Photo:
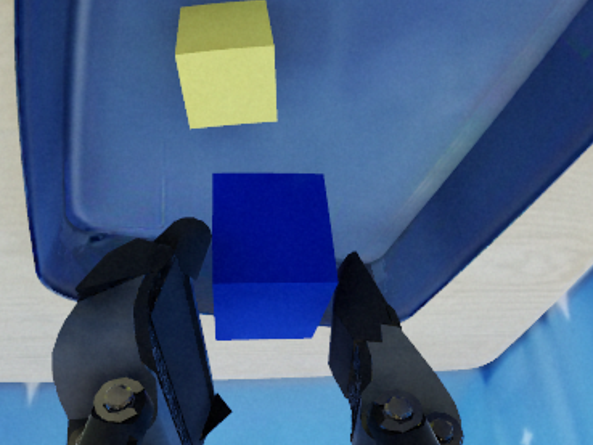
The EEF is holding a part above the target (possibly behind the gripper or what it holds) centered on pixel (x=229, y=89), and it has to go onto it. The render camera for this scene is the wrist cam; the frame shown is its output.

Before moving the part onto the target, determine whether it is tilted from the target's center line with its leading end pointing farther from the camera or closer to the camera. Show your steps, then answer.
If it were straight, the part would be seen about 50° from end-on
It's seen about 56° from end-on
Its back end leans 56 - 50 = 6° farther from the camera, so its leading end points closer to the camera
=> Closer
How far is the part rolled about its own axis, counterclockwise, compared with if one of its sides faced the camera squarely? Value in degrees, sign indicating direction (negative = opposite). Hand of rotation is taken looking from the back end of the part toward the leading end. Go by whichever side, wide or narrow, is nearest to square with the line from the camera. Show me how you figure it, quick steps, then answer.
Across its leading end, its midline runs from [213, 213] to [312, 213]
Square to the camera, that would run from [213, 216] to [313, 211]
So it's rolled about 6° clockwise
=> -6
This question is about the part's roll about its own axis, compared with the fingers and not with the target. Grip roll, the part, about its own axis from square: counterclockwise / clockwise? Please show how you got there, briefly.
Across its leading end, its midline runs from [213, 213] to [312, 213]
Square in the fingers, that would run from [214, 217] to [313, 210]
So it's rolled about 7° clockwise
=> Clockwise
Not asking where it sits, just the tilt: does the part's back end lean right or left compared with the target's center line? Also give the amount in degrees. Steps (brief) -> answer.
Leading end at [263, 213]
30 mm back along its center line: [269, 315]
If it were straight, that would be at [270, 309]
The difference has a component of 1.5 px left
At about 4.12 px/mm, that's 1.5 / 4.12 = 0.4 mm
Its back end leans asin(0.4 / 30) = 1° that way, so its leading end points right
=> Left, 1 degree
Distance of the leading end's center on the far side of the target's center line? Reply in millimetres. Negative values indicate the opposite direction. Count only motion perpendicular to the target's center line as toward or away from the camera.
16.5
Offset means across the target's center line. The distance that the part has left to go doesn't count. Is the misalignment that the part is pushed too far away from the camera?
Yes
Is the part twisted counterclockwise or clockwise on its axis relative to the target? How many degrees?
Clockwise, 6 degrees
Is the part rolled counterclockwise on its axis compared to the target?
No
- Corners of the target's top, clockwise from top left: [174, 54], [274, 45], [277, 122], [189, 129]
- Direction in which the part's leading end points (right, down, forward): [-0.05, -0.93, 0.36]
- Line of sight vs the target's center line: 35 degrees
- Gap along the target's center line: 35.8 mm
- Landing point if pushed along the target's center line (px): [256, 129]
